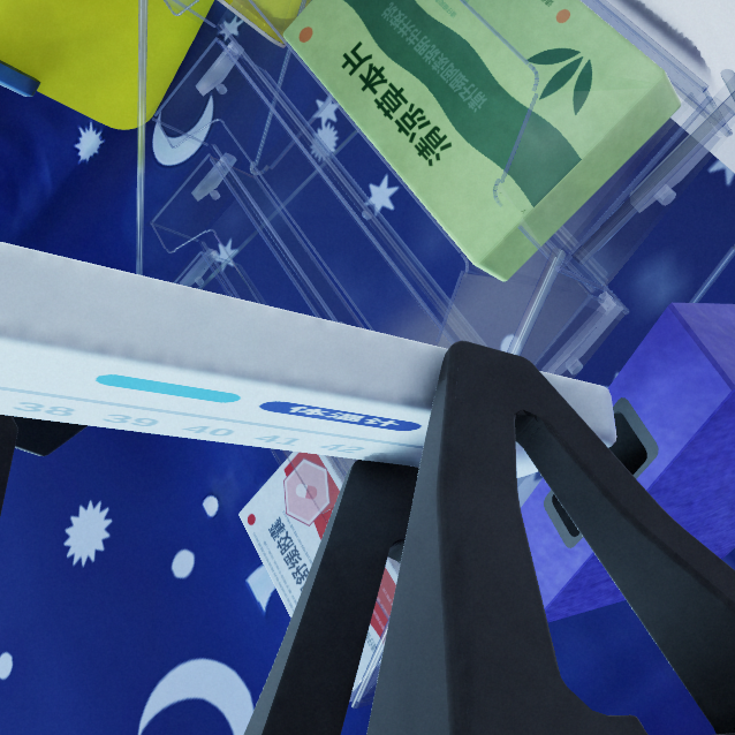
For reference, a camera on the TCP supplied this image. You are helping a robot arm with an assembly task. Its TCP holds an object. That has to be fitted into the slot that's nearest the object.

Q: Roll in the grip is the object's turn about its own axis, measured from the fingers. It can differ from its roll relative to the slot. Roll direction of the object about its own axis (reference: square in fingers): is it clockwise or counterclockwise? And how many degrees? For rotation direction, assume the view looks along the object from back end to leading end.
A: 18° clockwise

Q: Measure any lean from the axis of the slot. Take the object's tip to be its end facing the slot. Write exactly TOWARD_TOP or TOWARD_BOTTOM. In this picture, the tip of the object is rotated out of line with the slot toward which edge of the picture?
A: TOWARD_BOTTOM

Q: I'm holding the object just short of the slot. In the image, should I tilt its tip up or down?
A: Up

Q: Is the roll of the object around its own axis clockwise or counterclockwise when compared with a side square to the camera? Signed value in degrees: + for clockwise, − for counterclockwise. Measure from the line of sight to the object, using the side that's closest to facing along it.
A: -23

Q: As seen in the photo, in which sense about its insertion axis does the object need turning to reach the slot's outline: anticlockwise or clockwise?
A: anticlockwise

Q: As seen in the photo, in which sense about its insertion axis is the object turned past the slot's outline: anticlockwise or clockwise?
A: clockwise

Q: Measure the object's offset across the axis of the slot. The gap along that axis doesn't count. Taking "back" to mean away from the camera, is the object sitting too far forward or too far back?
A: too far forward

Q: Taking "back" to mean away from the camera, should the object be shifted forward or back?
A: back

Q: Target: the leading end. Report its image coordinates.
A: (567, 438)

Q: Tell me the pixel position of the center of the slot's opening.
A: (596, 478)

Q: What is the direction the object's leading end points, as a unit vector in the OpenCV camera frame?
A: [0.78, 0.23, 0.58]

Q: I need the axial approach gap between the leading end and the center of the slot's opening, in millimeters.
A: 13.6

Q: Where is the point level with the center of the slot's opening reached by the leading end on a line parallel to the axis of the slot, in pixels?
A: (621, 432)

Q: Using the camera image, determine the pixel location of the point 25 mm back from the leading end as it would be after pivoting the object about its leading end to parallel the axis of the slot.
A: (450, 452)
